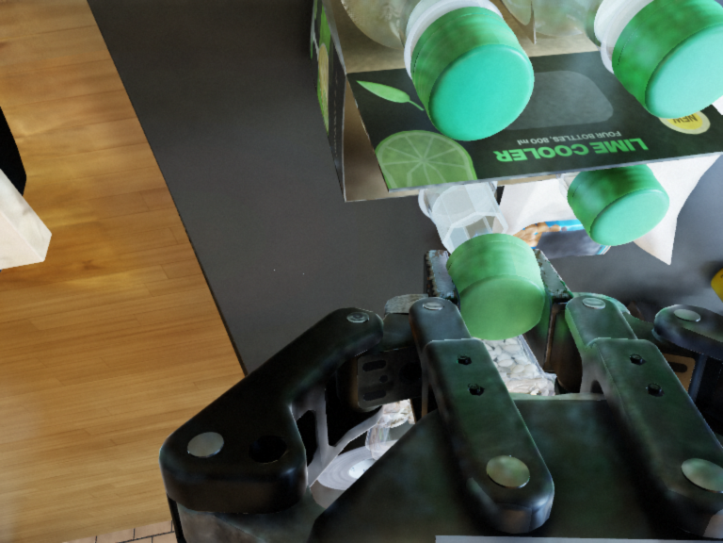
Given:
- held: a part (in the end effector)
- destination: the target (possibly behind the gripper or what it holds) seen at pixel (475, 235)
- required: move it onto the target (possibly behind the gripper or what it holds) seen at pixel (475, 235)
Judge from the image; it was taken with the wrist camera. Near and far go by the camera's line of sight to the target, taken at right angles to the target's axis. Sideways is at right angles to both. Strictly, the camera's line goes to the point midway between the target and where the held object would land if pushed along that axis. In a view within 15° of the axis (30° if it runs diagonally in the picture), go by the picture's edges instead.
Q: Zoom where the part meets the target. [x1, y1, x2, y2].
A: [400, 170, 580, 350]
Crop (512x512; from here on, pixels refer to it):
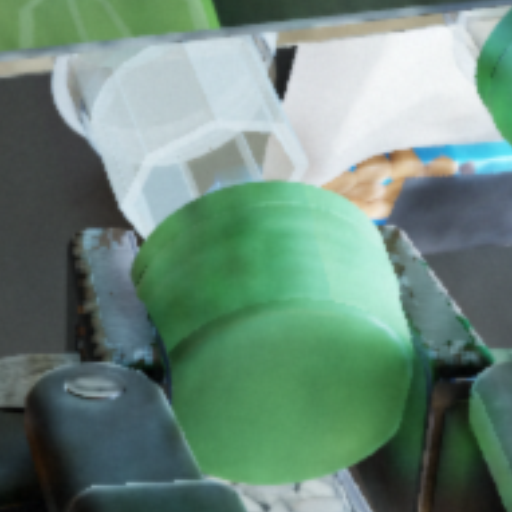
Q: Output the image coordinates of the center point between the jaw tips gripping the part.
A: [227, 310]
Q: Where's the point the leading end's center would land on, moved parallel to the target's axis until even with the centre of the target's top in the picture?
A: [215, 182]
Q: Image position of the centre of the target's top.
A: [214, 185]
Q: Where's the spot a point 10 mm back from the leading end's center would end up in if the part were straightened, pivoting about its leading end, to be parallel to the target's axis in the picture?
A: [288, 358]
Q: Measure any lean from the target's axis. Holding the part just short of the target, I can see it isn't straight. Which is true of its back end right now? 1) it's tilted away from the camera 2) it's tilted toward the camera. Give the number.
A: 2
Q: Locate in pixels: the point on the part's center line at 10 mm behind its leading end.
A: [271, 348]
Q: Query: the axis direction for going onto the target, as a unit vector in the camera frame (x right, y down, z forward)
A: [-0.17, -0.76, 0.63]
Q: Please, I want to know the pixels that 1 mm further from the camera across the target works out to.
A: 5.8
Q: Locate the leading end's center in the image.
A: [255, 280]
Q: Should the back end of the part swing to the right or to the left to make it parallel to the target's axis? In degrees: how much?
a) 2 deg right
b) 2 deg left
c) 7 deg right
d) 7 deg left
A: c
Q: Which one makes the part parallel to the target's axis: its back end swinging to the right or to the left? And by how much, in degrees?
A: 7 deg right
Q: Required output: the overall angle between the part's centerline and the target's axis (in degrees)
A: 15
